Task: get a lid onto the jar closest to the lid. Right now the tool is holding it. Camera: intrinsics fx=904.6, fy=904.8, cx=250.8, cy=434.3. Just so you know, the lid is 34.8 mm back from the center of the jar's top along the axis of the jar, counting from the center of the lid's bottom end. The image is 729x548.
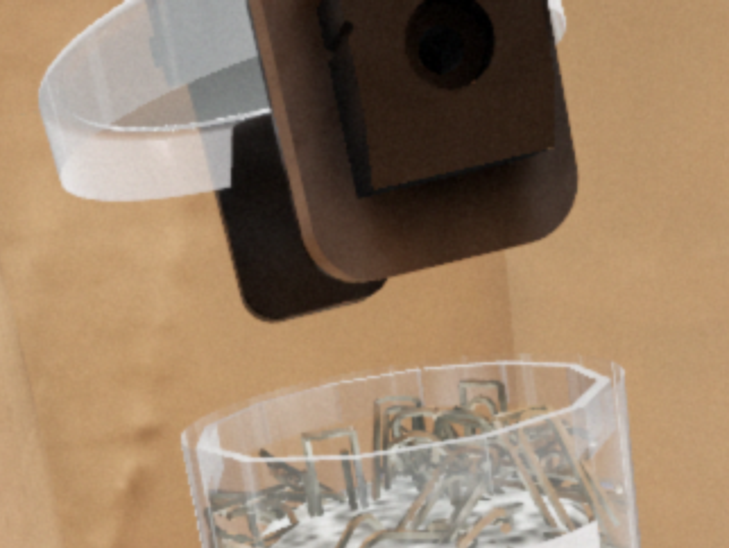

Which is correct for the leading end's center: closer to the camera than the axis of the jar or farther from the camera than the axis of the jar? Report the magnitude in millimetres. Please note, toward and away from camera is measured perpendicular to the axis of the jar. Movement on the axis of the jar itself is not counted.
closer, 5 mm

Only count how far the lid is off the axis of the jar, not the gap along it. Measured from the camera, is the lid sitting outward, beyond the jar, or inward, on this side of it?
Inward

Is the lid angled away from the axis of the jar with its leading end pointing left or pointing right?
right

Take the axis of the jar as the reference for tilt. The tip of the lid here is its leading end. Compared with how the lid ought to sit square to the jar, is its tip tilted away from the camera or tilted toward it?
Toward it

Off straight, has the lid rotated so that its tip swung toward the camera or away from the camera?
Toward the camera
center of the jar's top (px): (393, 404)
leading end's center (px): (306, 120)
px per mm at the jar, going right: 8.1
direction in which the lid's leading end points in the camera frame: [0.27, 0.96, 0.09]
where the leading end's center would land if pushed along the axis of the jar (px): (352, 417)
